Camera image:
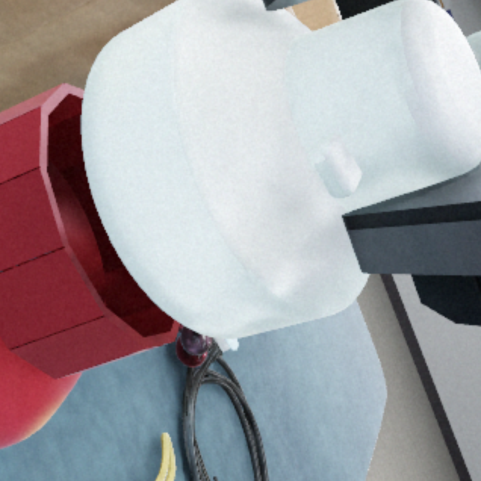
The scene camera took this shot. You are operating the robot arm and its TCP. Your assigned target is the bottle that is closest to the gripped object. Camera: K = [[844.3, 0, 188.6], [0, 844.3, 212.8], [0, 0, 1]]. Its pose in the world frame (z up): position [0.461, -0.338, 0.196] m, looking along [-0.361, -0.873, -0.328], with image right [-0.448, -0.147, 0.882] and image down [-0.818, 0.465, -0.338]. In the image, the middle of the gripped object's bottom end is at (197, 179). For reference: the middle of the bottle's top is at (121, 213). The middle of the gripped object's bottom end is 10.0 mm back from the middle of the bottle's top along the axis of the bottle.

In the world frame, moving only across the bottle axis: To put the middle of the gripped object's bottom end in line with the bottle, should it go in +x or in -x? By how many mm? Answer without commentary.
1.0 mm +x

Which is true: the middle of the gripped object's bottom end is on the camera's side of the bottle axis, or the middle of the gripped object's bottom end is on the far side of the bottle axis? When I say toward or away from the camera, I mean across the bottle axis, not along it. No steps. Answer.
Far side

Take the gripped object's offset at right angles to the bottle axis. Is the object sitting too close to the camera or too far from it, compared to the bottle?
Too far

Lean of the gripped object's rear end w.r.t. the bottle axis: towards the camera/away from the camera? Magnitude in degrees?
16 degrees towards

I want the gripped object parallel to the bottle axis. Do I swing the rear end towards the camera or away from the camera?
Away

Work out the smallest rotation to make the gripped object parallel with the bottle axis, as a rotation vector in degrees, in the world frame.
[15, -6, 0]

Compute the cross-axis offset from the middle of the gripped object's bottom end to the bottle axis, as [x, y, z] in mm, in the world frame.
[1.0, 3.9, 0.0]

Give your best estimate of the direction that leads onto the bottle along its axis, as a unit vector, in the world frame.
[0.00, 0.00, -1.00]
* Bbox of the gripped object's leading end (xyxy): [79, 28, 289, 339]
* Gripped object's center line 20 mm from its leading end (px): (330, 127)
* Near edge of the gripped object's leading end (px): (97, 219)
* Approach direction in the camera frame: [-0.88, 0.34, 0.33]
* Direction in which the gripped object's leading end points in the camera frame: [-0.76, 0.28, 0.58]
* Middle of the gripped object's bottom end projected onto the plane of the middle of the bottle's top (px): (131, 206)
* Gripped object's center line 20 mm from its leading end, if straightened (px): (342, 122)
